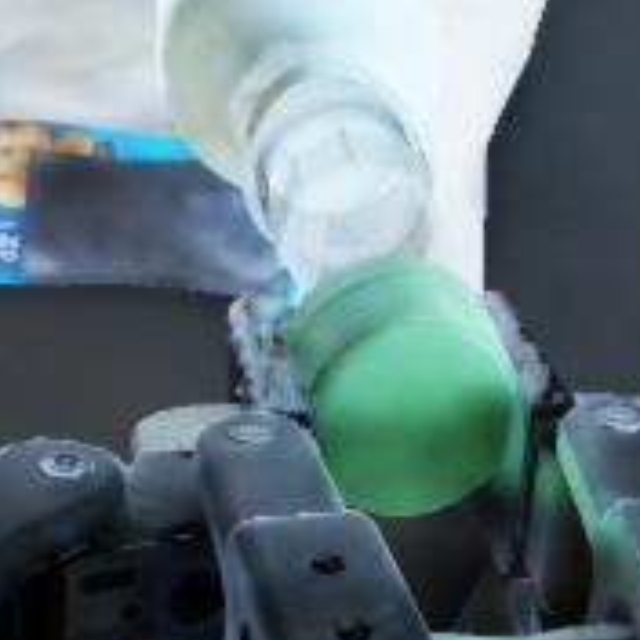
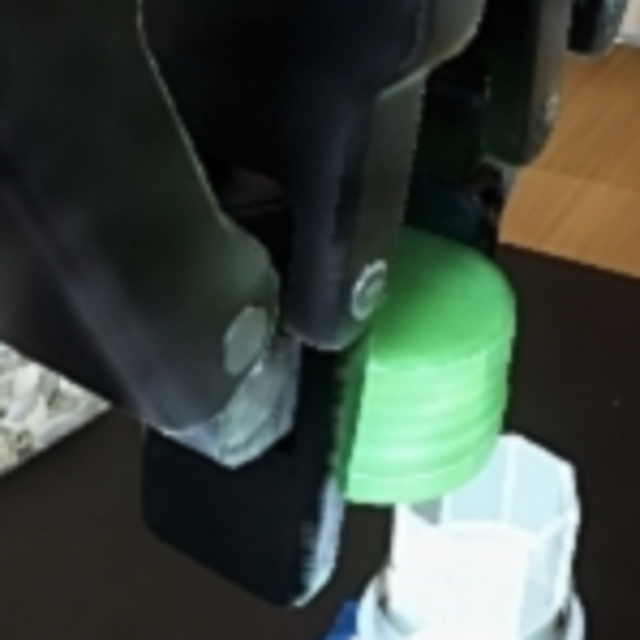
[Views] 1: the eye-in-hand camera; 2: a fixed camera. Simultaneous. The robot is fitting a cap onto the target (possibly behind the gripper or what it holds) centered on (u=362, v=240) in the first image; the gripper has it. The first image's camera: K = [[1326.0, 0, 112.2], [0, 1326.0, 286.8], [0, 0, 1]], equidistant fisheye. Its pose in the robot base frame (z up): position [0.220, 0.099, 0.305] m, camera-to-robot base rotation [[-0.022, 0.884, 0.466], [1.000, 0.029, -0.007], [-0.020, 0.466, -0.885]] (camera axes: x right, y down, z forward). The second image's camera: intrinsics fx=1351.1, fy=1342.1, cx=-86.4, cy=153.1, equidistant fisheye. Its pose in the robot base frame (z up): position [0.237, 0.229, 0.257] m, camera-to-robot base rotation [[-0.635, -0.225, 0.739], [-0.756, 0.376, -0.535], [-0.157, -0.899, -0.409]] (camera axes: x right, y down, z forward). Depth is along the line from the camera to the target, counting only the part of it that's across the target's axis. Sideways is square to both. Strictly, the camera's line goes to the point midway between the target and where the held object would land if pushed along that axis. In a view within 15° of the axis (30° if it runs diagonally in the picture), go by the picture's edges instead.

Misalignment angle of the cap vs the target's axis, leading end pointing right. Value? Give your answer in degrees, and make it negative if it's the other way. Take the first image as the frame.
-2
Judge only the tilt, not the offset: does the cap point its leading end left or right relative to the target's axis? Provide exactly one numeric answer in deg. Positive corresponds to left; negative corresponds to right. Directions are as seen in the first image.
2
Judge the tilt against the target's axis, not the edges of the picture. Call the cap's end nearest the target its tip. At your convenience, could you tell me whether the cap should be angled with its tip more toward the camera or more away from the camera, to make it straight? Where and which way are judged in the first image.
Toward
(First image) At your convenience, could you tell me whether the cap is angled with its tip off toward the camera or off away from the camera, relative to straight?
Away
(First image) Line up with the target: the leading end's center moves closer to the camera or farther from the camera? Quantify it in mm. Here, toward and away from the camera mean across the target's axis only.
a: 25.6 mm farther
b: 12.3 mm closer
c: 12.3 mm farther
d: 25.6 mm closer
b
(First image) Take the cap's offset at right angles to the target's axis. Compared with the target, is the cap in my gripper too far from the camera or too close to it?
It's too far from the camera.
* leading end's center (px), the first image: (385, 353)
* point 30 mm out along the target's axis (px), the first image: (406, 370)
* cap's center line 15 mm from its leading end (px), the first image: (408, 413)
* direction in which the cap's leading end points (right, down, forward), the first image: [0.01, -0.40, 0.92]
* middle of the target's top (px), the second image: (486, 490)
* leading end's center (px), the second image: (379, 422)
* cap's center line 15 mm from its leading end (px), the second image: (391, 306)
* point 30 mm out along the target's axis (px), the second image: (506, 244)
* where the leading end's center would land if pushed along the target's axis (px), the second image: (377, 467)
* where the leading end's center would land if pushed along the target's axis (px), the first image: (377, 327)
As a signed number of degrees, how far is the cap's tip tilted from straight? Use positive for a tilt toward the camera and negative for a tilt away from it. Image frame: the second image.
-2°
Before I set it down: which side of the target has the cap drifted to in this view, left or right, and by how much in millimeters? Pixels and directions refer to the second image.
Left, 12.1 millimeters
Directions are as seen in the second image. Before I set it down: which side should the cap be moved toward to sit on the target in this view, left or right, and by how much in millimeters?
Right, 12.1 millimeters
